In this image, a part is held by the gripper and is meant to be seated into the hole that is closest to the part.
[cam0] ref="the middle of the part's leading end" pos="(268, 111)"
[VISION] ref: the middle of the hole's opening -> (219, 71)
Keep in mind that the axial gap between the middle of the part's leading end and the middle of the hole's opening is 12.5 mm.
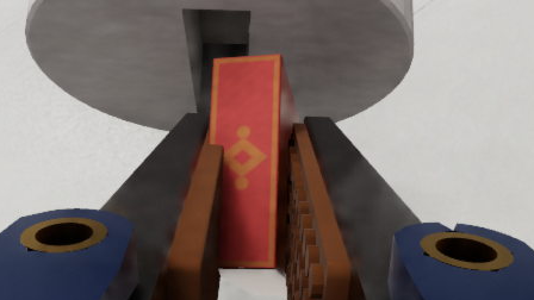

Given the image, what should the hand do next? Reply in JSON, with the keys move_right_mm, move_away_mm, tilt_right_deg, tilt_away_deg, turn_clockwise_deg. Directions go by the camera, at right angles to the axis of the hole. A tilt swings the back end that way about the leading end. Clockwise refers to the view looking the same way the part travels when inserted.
{"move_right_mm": -9.9, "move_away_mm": 9.6, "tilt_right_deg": 0, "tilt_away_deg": -1, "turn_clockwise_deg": 12}
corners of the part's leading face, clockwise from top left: (212, 57), (281, 52), (308, 149), (260, 151)
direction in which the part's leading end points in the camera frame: [0.05, -0.97, 0.22]
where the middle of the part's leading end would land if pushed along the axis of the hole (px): (270, 49)
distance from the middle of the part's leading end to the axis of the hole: 13.8 mm
